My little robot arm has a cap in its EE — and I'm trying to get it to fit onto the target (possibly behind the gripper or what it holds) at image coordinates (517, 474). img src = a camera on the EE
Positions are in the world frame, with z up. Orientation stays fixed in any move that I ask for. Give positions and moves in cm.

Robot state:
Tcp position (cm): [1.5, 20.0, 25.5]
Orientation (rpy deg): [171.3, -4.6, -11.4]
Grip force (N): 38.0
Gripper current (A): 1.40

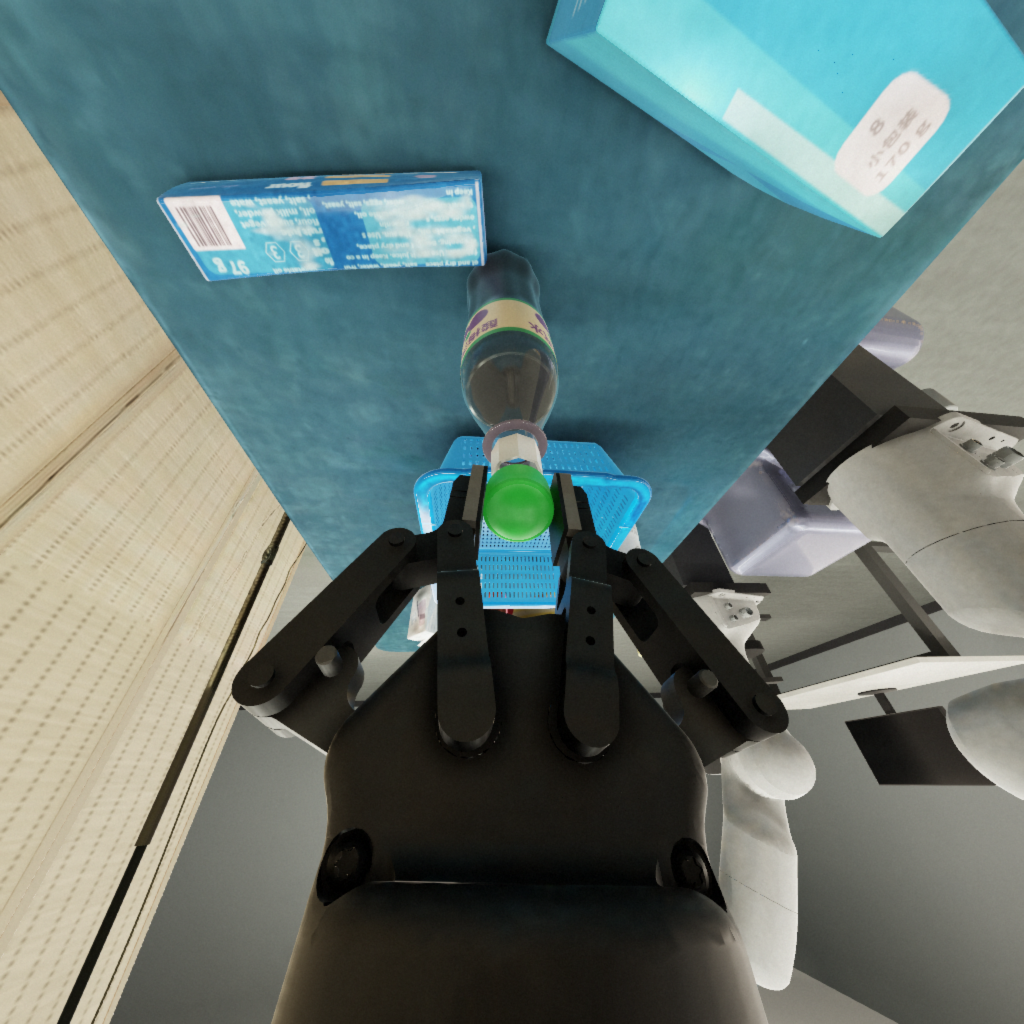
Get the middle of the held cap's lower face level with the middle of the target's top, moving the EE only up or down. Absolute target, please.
[1.5, 20.0, 24.4]
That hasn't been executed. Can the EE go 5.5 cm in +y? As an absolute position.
[1.5, 25.5, 25.5]
